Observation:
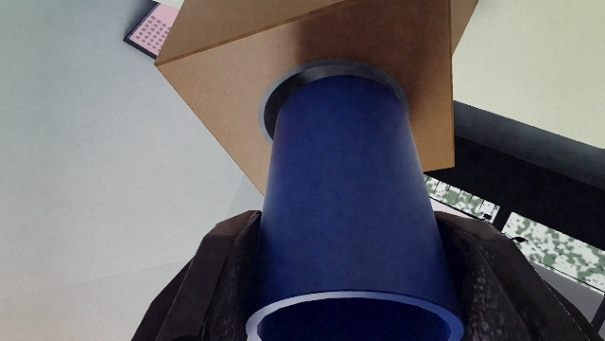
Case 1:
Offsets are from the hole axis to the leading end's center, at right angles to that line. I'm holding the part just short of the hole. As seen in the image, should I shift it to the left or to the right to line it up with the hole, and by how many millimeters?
To the left, 3.2 mm
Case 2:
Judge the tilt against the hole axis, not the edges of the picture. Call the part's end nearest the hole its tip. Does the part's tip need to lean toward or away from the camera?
It needs to lean toward the camera.
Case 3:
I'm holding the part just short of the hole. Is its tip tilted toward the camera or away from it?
Away from the camera.
